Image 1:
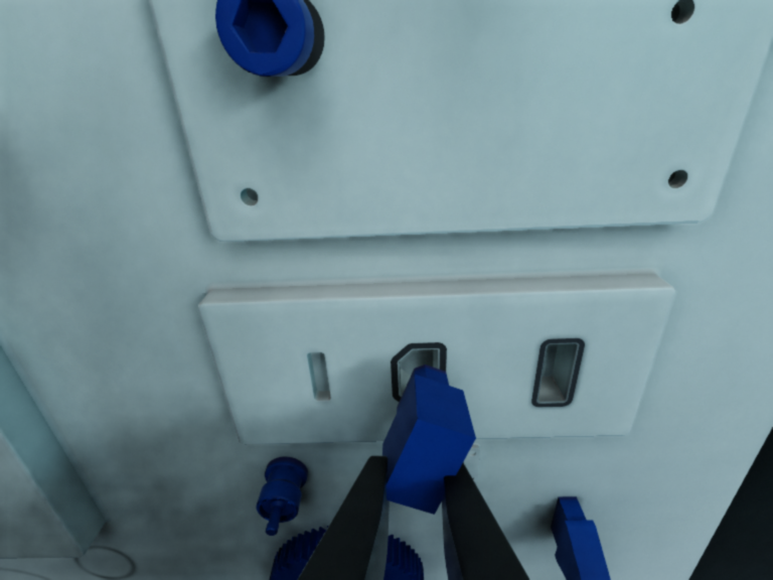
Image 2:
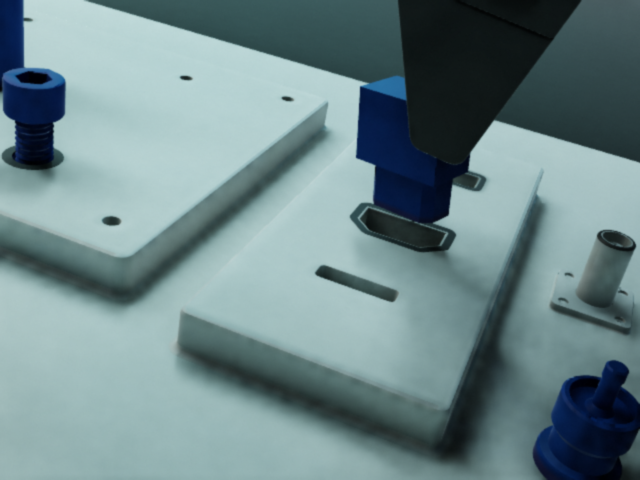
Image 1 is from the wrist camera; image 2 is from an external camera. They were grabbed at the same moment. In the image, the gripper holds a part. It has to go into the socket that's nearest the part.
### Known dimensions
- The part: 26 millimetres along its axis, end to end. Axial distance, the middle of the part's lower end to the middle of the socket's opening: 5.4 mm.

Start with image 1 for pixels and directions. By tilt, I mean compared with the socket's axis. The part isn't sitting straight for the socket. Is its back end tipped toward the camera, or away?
Toward
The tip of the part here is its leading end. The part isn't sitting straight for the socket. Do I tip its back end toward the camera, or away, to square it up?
Away
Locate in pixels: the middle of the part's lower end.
[419, 392]
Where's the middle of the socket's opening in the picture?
[418, 378]
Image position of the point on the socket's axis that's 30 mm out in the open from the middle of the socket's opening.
[427, 475]
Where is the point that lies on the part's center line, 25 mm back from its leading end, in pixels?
[426, 464]
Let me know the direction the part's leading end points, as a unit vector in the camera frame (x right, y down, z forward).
[0.02, -0.34, 0.94]
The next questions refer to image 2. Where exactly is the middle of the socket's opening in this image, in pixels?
[401, 228]
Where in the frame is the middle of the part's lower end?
[407, 208]
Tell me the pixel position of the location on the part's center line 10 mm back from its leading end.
[411, 165]
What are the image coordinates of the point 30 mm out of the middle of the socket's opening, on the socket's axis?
[432, 102]
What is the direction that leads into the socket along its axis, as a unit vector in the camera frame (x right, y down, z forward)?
[-0.17, 0.85, 0.49]
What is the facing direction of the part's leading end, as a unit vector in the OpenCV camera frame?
[-0.03, 0.89, 0.46]
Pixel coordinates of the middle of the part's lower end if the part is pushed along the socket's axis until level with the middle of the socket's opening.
[402, 229]
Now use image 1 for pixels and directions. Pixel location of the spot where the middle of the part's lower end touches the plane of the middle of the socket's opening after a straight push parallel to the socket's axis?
[418, 379]
